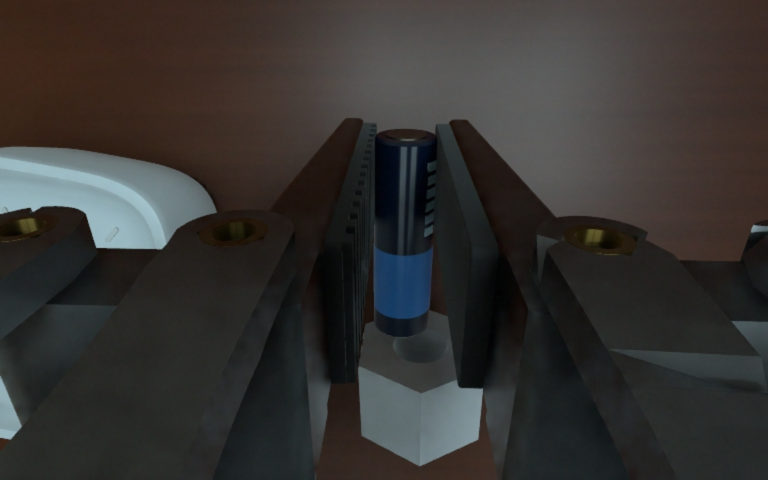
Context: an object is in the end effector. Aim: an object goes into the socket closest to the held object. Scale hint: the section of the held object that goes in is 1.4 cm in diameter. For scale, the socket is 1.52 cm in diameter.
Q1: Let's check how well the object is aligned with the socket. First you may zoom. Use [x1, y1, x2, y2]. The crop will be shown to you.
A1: [240, 120, 560, 440]
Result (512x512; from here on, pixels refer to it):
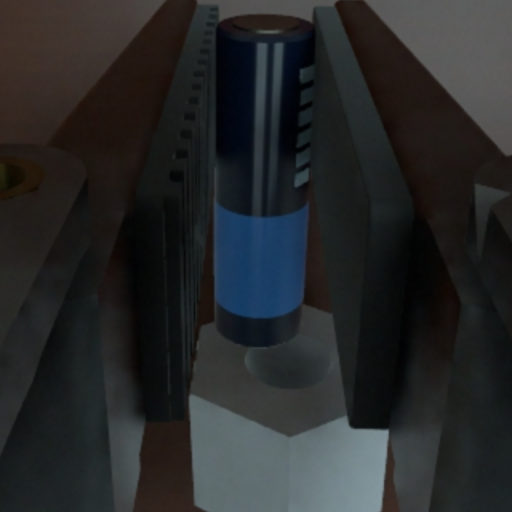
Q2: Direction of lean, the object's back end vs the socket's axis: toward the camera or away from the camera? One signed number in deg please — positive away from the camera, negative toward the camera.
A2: 0.8
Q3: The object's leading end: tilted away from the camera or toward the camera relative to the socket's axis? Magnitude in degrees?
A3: Toward, 0.8°
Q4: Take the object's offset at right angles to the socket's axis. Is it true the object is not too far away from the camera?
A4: Yes
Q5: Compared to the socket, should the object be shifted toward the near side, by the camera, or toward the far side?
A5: Toward the far side, 6.0 mm.
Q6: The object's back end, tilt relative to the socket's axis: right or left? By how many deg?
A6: Right, 1.4°
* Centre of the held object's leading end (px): (257, 331)
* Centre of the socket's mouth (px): (289, 359)
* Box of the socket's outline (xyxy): [245, 333, 333, 389]
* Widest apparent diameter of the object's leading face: 80 px
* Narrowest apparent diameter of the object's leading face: 47 px
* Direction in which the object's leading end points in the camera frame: [-0.01, 0.90, 0.43]
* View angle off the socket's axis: 51.6°
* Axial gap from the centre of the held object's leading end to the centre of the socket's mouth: 10.4 mm
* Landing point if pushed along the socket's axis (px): (257, 381)
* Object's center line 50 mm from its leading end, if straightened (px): (257, 24)
